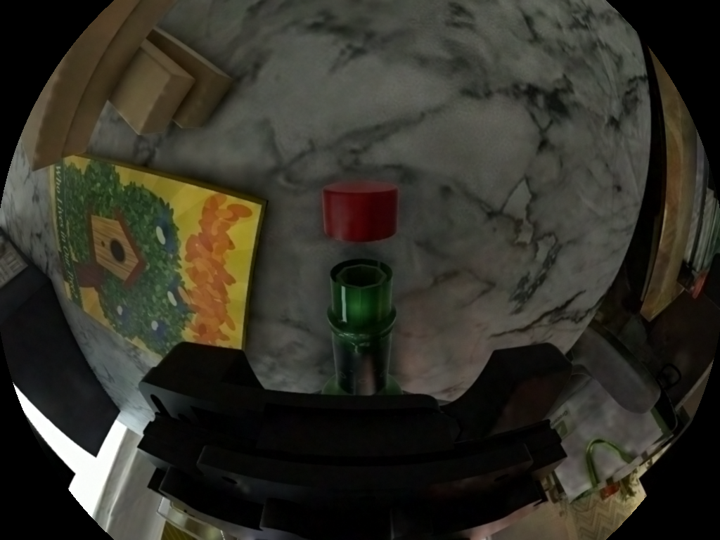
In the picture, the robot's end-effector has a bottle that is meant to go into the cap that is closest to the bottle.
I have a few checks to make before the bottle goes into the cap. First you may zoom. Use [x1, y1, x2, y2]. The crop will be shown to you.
[230, 200, 470, 440]
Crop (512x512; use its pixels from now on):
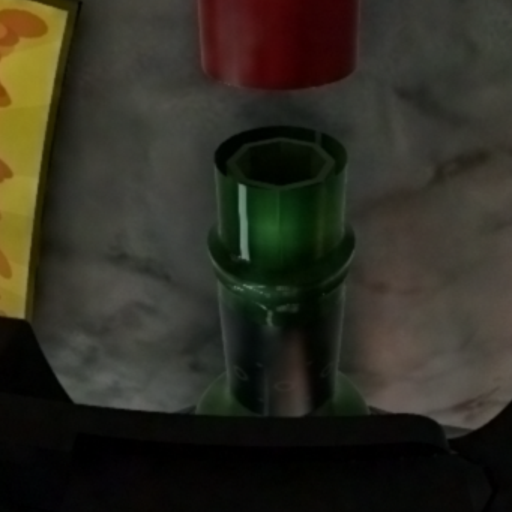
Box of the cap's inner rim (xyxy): [205, 39, 355, 89]
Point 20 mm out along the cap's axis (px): (281, 174)
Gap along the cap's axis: 17.0 mm
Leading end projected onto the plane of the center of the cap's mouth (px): (279, 57)
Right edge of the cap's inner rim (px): (354, 60)
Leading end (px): (280, 154)
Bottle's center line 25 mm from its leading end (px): (281, 268)
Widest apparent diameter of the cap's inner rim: 150 px
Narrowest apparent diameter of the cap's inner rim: 50 px

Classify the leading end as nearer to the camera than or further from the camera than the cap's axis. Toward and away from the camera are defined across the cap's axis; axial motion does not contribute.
Further
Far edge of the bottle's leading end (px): (280, 125)
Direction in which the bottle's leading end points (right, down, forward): [-0.01, -0.88, -0.47]
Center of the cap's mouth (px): (279, 61)
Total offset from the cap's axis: 1.6 mm
